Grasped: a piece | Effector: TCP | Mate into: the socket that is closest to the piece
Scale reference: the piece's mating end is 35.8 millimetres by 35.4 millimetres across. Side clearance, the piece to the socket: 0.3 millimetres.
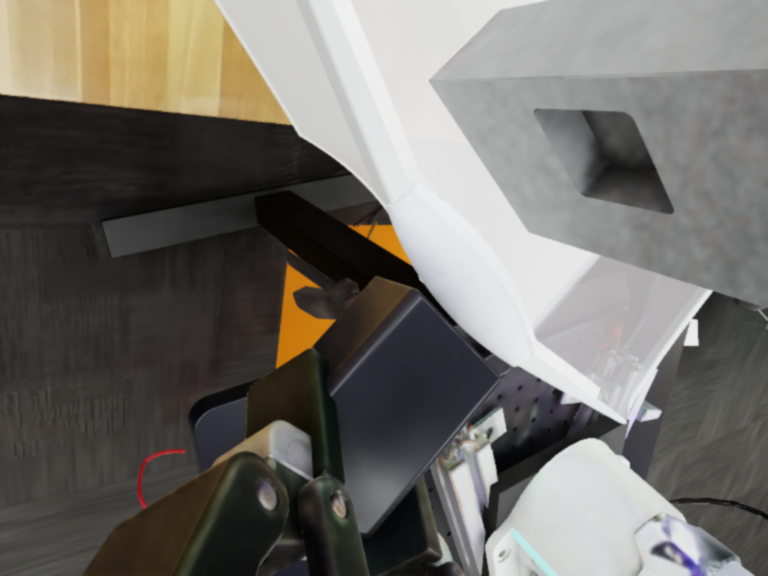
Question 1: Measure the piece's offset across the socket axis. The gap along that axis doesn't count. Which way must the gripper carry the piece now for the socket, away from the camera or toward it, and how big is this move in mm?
Toward the camera, 2 mm.

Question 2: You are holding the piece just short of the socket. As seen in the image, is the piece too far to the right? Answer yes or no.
No

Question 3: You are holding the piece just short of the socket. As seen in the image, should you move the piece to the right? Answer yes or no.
Yes

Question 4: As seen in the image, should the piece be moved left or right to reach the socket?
Right
